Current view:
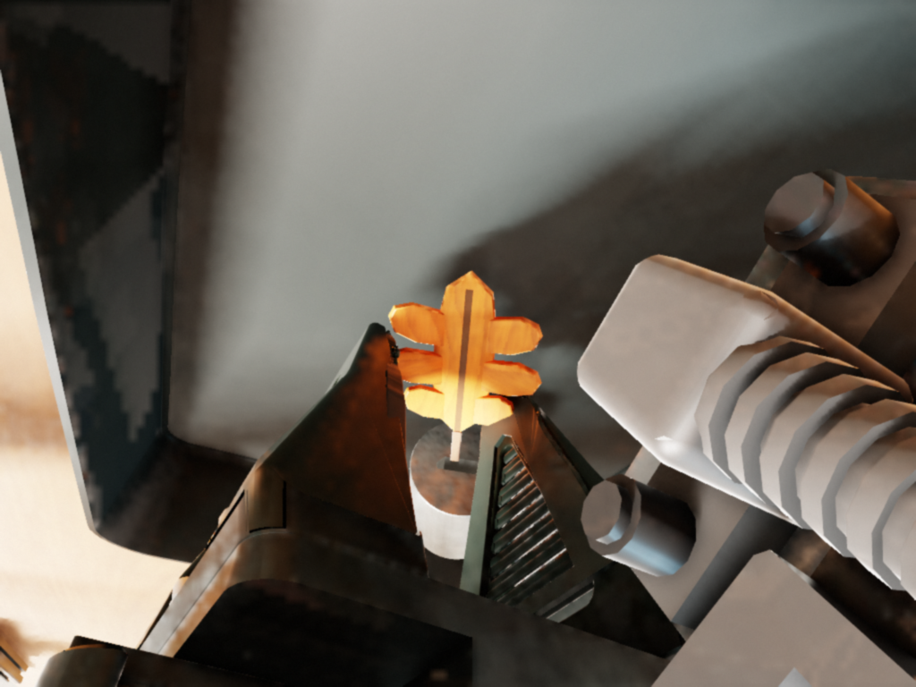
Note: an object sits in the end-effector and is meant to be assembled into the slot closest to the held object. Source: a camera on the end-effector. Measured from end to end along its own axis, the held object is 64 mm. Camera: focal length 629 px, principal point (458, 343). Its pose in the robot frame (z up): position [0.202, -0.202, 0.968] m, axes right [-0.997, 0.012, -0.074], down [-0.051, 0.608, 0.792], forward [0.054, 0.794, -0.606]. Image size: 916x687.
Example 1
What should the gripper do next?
Swing the object's rear end 8.7 deg to the near side, pivoting on its leading end. Move the object 2 mm right. Then slide it straight in.
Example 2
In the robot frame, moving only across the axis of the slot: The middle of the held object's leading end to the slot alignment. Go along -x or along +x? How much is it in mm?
2 mm -x
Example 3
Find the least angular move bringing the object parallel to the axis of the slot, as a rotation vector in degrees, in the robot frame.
[-9, 1, -1]
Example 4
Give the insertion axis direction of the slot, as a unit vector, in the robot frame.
[0.07, 1.00, 0.00]
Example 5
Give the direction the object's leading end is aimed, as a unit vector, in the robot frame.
[0.06, 0.99, 0.15]
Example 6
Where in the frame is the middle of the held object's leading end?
(454, 458)
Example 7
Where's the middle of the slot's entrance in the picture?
(462, 465)
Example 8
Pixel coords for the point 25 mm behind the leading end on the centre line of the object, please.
(460, 399)
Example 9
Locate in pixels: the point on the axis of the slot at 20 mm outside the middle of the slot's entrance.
(467, 430)
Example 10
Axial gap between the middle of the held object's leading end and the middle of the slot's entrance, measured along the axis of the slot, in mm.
3 mm
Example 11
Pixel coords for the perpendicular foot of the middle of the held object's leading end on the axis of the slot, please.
(463, 460)
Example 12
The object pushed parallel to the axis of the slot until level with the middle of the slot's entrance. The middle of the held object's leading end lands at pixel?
(454, 463)
